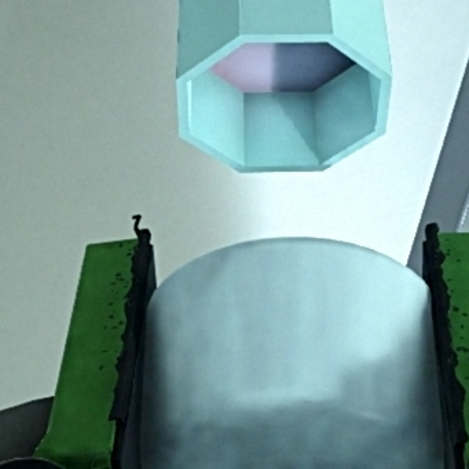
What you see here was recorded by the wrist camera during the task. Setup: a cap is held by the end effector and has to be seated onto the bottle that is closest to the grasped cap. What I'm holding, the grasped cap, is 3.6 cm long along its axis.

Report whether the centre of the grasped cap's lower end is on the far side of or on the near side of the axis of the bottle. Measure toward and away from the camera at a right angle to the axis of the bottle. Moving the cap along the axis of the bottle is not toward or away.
Far side
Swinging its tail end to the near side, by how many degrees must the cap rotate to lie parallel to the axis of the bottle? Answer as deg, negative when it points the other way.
0.5
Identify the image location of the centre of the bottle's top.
[284, 107]
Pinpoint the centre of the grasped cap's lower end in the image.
[292, 313]
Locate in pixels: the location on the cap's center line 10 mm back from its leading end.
[293, 393]
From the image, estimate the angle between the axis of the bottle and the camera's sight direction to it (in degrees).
49.7°
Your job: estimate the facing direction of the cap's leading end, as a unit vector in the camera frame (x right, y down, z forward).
[-0.01, -0.68, 0.74]
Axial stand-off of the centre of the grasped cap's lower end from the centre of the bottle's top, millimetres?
24 mm
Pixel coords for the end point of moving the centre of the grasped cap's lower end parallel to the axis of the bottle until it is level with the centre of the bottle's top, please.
[284, 150]
